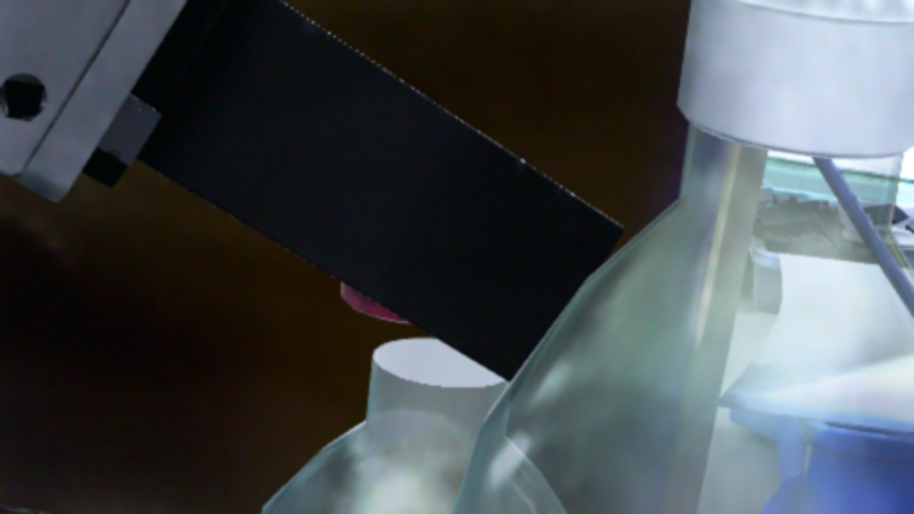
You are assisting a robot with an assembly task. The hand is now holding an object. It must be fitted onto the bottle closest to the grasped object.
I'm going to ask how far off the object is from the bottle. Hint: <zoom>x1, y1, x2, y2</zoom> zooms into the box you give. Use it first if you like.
<zoom>260, 180, 570, 490</zoom>
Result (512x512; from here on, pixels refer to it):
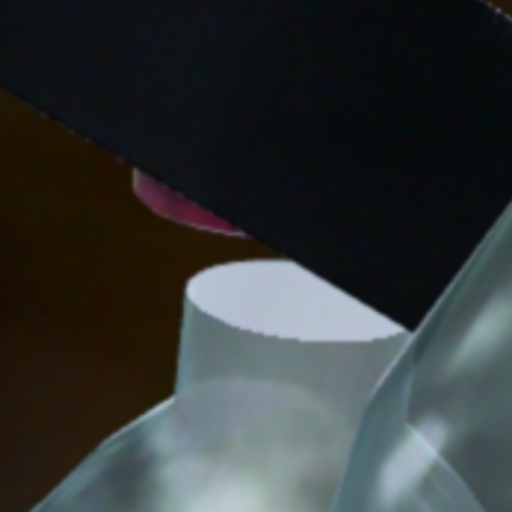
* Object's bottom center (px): (266, 208)
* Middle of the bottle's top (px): (303, 299)
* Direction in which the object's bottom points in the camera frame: [-0.10, 0.97, 0.22]
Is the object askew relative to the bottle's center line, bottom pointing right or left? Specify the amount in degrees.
1° right
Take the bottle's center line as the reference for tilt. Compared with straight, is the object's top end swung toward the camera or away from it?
The top end is swung away from the camera.
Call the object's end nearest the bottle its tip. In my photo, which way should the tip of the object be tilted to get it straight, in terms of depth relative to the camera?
Away from the camera
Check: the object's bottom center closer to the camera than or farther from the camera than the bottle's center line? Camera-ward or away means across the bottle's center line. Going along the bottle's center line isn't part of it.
Farther
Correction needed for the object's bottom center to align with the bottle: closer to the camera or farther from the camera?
Closer
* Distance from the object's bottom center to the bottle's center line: 6.3 mm
